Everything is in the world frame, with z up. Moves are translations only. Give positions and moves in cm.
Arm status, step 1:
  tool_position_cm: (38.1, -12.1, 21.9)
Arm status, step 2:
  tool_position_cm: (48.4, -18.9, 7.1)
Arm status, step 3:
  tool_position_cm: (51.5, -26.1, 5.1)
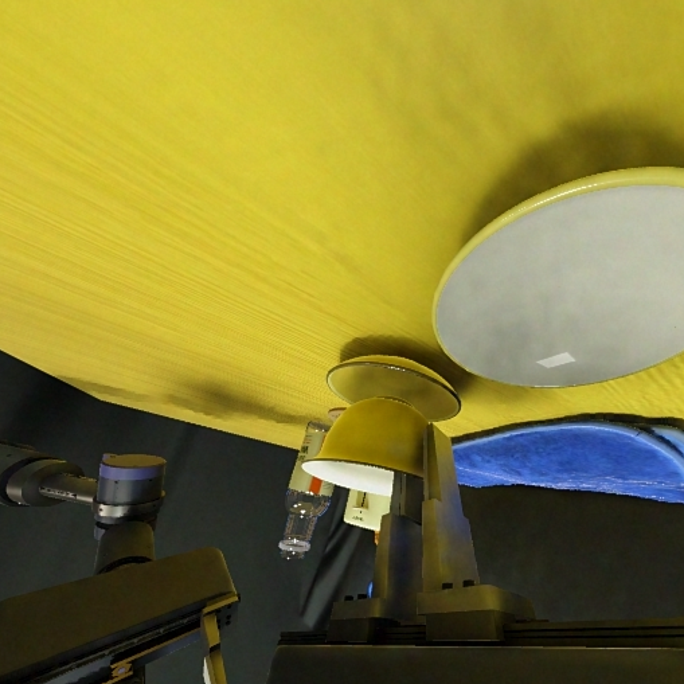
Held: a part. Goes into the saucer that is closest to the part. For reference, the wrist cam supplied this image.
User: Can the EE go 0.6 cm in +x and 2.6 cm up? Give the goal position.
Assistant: (52.1, -26.1, 7.7)
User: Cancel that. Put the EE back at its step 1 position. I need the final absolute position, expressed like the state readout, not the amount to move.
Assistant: (38.1, -12.1, 21.9)
